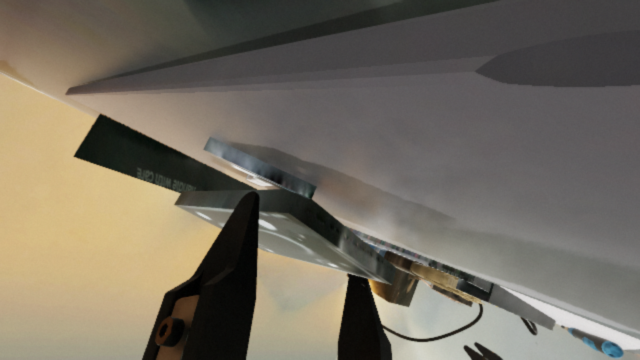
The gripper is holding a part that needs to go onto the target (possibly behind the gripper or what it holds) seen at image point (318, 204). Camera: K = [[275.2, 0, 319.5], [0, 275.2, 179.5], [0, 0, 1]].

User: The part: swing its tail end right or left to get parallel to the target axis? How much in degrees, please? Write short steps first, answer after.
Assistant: Leading end at (278,224)
10 mm back along its center line: (269,244)
If it were straight, that would be at (269,244)
The difference has a component of 0.5 px right
At about 2.13 px/mm, that's 0.5 / 2.13 = 0.2 mm
Its tail end leans asin(0.2 / 10) = 1° that way, so its leading end points left
Final answer: Left, 1°
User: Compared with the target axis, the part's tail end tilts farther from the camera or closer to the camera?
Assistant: Closer
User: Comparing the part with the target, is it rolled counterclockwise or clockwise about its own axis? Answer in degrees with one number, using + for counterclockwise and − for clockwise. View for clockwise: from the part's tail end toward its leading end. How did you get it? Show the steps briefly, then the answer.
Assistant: Across its leading end, its midline runs from (218,187) to (320,251)
Matched to the target, that would run from (222,187) to (316,250)
So it's rolled about 4° counterclockwise
Final answer: 4
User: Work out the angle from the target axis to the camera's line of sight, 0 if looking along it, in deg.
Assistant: 85°
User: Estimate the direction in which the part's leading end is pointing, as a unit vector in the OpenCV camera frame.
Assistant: [0.34, -0.85, 0.40]
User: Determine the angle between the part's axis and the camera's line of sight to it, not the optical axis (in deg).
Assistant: 78°
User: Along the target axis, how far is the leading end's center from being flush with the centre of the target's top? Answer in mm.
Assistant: 16.7 mm
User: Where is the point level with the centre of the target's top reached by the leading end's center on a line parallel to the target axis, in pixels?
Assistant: (292,193)
